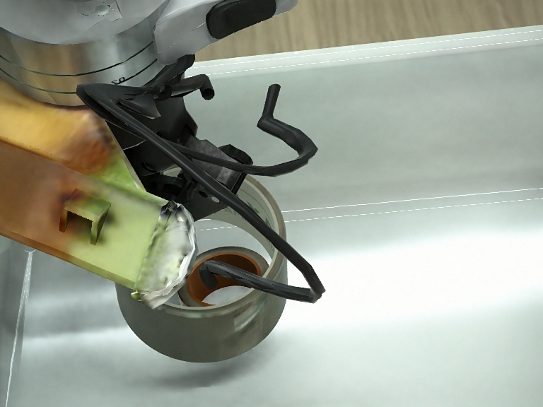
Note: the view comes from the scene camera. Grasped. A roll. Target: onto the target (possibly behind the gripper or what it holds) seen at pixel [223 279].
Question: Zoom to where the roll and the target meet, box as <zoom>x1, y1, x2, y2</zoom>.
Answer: <zoom>40, 107, 340, 407</zoom>
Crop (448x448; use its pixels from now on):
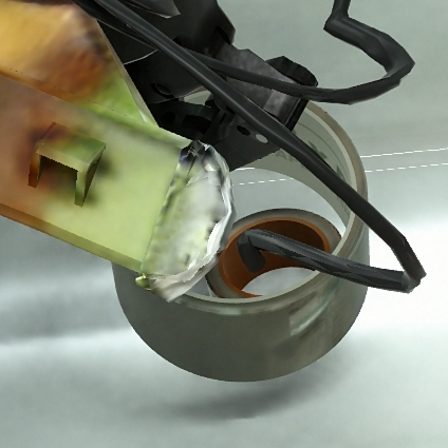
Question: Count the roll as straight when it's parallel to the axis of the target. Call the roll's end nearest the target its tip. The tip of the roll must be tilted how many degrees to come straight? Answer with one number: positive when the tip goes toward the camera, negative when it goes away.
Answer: +14°
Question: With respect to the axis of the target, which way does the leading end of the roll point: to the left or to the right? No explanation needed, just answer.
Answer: left
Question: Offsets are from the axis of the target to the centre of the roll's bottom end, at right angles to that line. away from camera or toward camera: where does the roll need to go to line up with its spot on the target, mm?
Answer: away from camera, 12 mm
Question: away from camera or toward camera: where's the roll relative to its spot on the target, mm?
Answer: toward camera, 12 mm
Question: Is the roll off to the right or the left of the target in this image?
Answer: The left
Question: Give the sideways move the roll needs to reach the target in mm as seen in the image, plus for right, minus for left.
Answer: +11 mm
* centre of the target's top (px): (273, 257)
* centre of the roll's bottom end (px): (241, 266)
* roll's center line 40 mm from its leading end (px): (235, 205)
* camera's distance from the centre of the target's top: 103.8 cm
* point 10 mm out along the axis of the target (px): (269, 238)
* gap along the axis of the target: 13 mm
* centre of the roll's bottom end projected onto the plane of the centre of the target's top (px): (247, 291)
